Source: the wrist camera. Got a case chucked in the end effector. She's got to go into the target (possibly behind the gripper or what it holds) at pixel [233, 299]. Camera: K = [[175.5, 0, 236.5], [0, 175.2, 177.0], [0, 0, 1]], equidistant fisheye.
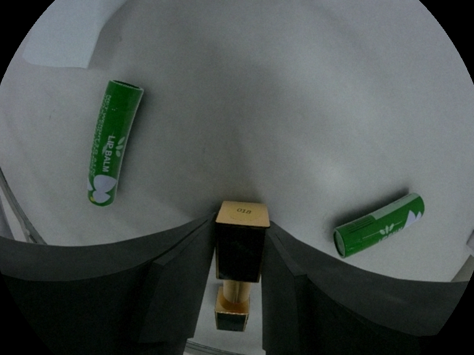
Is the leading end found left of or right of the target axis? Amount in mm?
2 mm right
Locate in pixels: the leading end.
[236, 297]
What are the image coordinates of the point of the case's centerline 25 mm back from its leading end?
[238, 274]
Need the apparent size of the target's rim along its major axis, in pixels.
28
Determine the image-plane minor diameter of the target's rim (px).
22
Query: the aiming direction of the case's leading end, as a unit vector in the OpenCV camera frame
[-0.06, 0.96, 0.28]
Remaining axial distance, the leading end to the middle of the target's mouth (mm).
5 mm
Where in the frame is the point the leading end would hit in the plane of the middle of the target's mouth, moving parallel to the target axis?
[235, 300]
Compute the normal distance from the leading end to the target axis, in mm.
2
